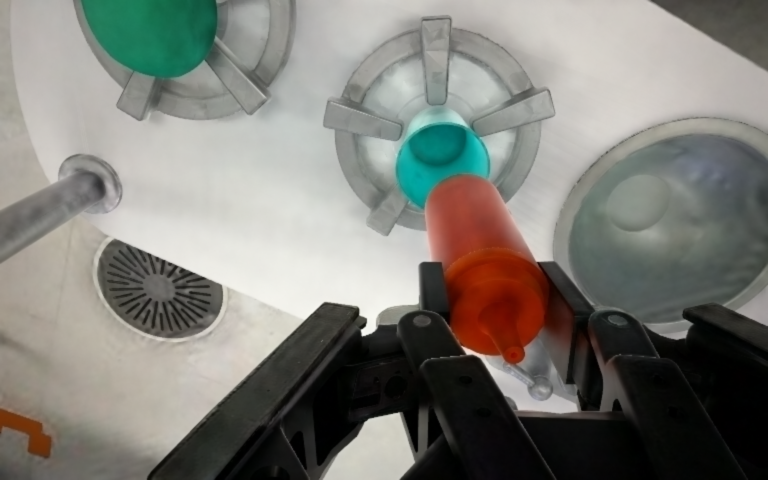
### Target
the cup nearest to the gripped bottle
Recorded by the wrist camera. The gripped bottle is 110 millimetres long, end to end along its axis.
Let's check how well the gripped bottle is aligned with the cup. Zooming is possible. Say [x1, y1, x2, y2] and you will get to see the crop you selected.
[270, 20, 680, 430]
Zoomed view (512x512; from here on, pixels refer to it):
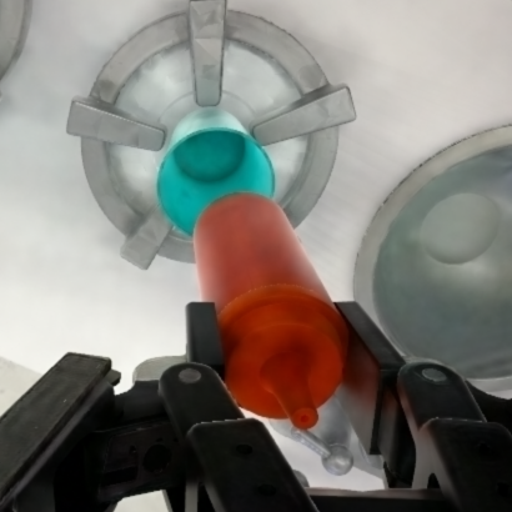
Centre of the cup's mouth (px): (215, 186)
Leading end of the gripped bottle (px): (240, 235)
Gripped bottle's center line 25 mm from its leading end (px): (246, 265)
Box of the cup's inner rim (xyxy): [160, 131, 271, 238]
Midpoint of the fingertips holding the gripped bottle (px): (268, 334)
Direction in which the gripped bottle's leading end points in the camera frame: [0.06, -0.45, 0.89]
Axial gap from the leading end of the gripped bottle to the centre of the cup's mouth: 34.4 mm
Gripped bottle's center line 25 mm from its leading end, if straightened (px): (247, 263)
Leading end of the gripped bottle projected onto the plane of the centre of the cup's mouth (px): (233, 204)

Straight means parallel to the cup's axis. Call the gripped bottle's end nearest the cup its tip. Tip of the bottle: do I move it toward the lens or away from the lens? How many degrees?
Away from the lens, 2°

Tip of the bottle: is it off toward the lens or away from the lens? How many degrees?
Toward the lens, 2°

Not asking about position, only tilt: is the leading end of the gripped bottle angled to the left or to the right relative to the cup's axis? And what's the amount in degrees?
1 deg right

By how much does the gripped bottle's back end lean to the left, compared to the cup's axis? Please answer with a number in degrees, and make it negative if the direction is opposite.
1

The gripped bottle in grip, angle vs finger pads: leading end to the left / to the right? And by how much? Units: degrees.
2 deg right

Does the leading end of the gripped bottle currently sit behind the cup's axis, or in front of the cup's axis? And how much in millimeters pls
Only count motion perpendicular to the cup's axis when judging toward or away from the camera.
9.3 mm behind

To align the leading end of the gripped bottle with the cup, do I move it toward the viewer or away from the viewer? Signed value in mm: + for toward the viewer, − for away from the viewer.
9.3
